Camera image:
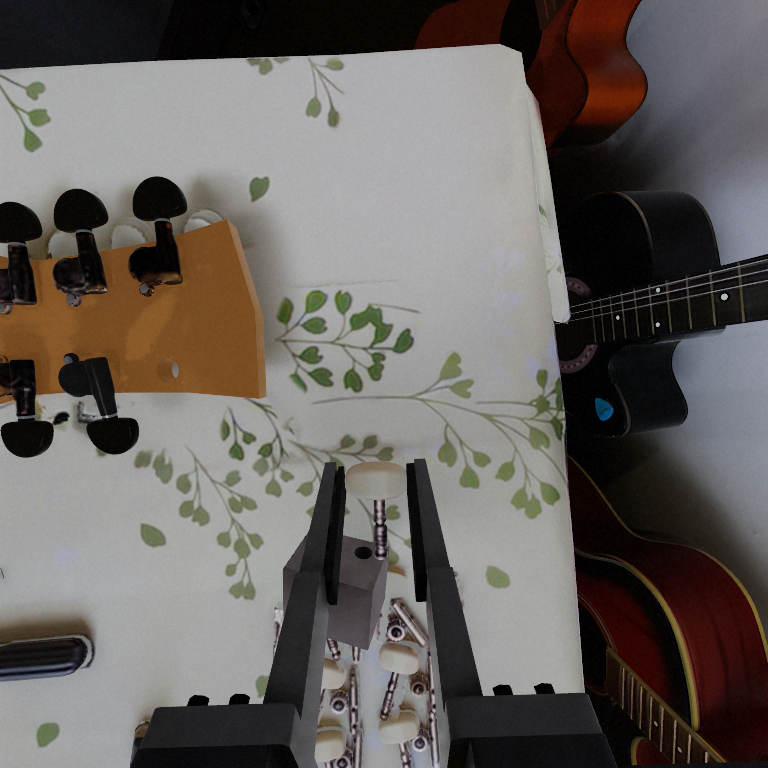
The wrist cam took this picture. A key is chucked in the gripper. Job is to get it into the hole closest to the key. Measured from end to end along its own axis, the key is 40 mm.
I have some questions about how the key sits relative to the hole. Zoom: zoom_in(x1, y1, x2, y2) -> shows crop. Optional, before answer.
zoom_in(300, 470, 420, 590)
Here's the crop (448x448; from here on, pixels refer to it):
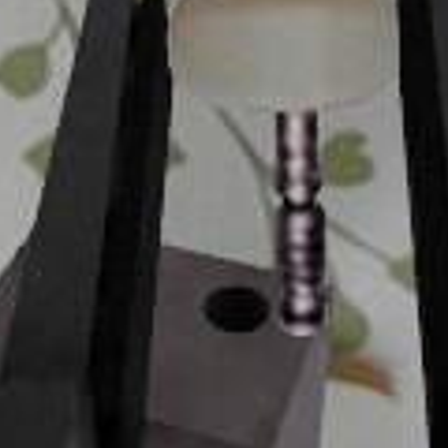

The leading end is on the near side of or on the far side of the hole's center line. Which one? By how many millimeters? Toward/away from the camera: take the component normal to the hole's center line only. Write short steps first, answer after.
Leading end at (303, 320), hole at (236, 309)
Gap along the axis ≈ 3.7 mm
Pushed straight in, it lands at (300, 348)
Its miss has a component of 34.6 px to the near side
Scale that way ≈ 6.73 px/mm
Offset = 34.6 / 6.73 = 5.1 mm
Final answer: 5.1 mm to the near side

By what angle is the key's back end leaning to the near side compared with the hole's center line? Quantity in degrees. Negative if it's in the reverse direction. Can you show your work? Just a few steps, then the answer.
If it were straight, the key would be seen about 49° from end-on
It's seen about 53° from end-on
Its back end leans 53 - 49 = 4° to the far side, so its leading end points to the near side
Final answer: -4

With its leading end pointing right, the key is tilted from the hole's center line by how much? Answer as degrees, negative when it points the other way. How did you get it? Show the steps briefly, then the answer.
Leading end at (303, 320)
30 mm back along its center line: (292, 62)
If it were straight, that would be at (324, 74)
The difference has a component of 32.8 px left
At about 10.03 px/mm, that's 32.8 / 10.03 = 3.3 mm
Its back end leans asin(3.3 / 30) = 6° that way, so its leading end points right
Final answer: 6

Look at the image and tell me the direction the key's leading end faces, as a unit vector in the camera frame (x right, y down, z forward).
[0.04, 0.97, 0.25]

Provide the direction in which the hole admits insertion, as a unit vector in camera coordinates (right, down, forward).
[-0.07, 0.95, 0.31]
